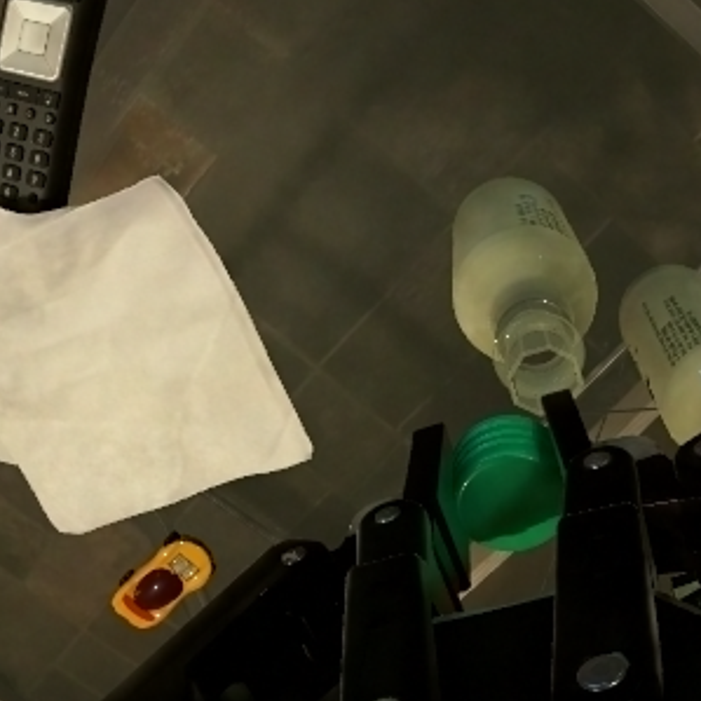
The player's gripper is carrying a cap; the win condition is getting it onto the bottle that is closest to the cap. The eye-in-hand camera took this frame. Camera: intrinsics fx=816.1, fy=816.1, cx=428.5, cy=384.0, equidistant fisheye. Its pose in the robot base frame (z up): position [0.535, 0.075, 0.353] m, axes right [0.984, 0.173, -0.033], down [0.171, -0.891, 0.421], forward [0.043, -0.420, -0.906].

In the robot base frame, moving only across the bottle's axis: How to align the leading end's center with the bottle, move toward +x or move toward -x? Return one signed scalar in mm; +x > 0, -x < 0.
9.5
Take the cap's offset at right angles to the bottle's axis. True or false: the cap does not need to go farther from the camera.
True
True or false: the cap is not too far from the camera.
False
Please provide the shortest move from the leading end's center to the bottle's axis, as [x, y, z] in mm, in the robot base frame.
[9.5, 8.7, 0.0]
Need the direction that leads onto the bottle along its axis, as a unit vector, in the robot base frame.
[0.00, 0.00, -1.00]
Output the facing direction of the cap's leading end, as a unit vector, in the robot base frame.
[-0.01, 0.01, -1.00]
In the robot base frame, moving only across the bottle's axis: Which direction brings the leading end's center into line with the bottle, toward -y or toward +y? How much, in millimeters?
+y, 8.7 mm
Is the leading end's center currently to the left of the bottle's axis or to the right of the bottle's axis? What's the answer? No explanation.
Left
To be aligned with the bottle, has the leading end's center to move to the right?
Yes
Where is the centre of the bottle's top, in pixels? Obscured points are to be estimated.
(545, 381)
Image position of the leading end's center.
(507, 463)
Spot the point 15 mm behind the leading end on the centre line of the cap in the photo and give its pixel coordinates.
(511, 499)
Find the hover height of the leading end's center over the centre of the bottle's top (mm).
29.9 mm
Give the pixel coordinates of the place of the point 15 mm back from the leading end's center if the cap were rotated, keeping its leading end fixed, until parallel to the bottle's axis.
(511, 499)
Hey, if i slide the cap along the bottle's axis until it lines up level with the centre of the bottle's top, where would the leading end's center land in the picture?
(501, 404)
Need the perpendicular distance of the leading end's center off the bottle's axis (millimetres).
12.9 mm
